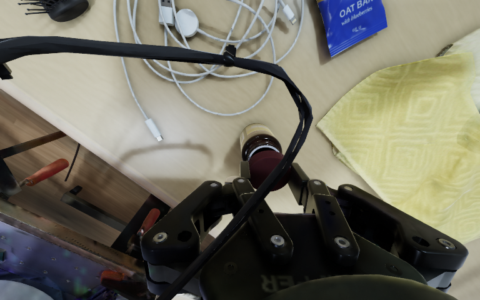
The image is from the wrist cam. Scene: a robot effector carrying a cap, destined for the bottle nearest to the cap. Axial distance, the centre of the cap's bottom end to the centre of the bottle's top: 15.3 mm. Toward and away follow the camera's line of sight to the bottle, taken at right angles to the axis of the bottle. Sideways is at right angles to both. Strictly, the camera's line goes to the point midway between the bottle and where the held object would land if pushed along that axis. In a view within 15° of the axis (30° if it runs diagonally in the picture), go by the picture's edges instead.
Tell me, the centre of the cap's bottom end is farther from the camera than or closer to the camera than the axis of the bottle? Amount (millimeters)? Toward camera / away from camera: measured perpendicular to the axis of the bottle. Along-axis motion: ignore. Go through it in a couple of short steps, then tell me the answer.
Leading end at (267, 168), bottle at (265, 161)
Gap along the axis ≈ 15.3 mm
Pushed straight on, it lands at (264, 162)
Its miss has a component of 0.2 px farther from the camera
Scale that way ≈ 0.88 px/mm
Offset = 0.2 / 0.88 = 0.2 mm
Answer: 0.2 mm farther

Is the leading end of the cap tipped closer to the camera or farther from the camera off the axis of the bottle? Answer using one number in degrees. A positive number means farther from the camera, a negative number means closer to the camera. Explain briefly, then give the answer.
Leading end at (267, 168)
10 mm back along its center line: (268, 175)
If it were straight, that would be at (269, 173)
The difference has a component of 1.7 px farther from the camera
At about 0.98 px/mm, that's 1.7 / 0.98 = 1.7 mm
Its back end leans asin(1.7 / 10) = 10° that way, so its leading end points closer to the camera
Answer: -10

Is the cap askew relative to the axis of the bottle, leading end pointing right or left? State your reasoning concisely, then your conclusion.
Leading end at (267, 168)
10 mm back along its center line: (268, 175)
If it were straight, that would be at (269, 173)
The difference has a component of 1.1 px left
At about 1.12 px/mm, that's 1.1 / 1.12 = 1.0 mm
Its back end leans asin(1.0 / 10) = 6° that way, so its leading end points right
Answer: right

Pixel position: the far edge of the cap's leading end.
(273, 183)

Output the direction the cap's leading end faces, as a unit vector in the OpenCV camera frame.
[0.00, -0.53, 0.85]
